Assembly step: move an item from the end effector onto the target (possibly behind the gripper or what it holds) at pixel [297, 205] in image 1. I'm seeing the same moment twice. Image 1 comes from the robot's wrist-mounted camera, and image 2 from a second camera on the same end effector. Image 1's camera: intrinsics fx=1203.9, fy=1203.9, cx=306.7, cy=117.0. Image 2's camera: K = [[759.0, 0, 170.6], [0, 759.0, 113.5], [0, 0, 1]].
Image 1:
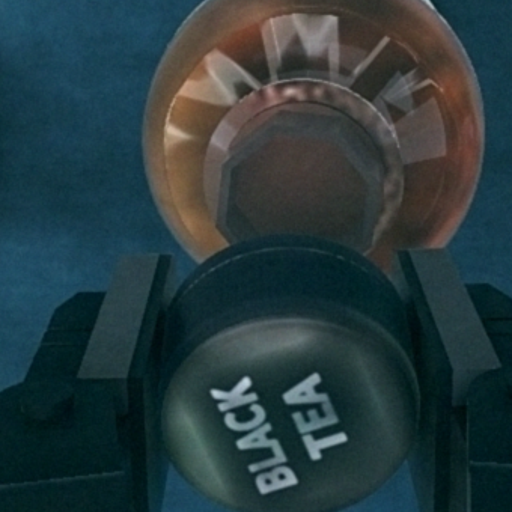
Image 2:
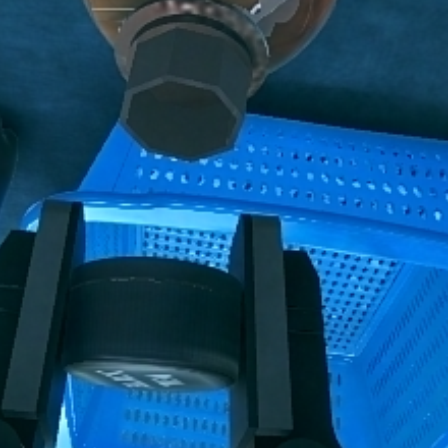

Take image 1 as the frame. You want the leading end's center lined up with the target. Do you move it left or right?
left

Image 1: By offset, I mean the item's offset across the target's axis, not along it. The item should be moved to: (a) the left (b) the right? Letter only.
a

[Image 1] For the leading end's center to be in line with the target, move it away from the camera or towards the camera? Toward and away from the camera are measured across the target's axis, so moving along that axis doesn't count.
towards

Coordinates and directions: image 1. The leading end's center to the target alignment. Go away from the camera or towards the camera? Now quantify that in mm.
towards, 9 mm

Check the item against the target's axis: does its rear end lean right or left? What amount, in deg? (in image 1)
right, 7.5 degrees

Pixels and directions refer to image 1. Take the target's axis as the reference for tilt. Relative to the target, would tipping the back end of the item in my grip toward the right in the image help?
No

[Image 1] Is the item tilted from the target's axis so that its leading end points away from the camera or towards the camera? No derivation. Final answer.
towards

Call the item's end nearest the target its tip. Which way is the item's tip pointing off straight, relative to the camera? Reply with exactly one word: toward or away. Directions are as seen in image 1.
toward
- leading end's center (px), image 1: (286, 339)
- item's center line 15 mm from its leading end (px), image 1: (289, 417)
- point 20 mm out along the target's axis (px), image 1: (288, 243)
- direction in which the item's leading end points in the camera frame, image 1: [-0.04, -0.40, 0.91]
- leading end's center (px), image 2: (156, 282)
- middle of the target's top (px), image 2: (180, 121)
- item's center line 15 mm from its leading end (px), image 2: (149, 371)
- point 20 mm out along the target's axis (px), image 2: (165, 206)
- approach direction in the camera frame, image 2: [0.13, -0.73, 0.67]
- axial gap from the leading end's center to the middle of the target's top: 30 mm
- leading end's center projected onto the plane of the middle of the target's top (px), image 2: (178, 152)
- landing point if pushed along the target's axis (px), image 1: (299, 268)

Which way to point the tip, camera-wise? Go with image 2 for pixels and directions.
Away from the camera.

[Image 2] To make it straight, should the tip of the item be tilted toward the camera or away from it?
The tip should be tilted 14.0° away from the camera.
